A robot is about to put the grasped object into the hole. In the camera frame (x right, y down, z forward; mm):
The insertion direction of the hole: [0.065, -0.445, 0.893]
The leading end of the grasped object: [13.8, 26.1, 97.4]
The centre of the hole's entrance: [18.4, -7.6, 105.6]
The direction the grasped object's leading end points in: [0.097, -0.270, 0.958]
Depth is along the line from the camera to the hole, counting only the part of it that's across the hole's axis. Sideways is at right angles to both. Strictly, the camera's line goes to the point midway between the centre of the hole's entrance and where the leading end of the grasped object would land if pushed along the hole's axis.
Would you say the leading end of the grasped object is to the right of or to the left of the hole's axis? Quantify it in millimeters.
left, 8 mm
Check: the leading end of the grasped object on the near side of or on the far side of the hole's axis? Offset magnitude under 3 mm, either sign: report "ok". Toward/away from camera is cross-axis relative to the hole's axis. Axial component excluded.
far side
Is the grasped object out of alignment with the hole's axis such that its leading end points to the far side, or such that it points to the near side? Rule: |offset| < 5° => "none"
far side
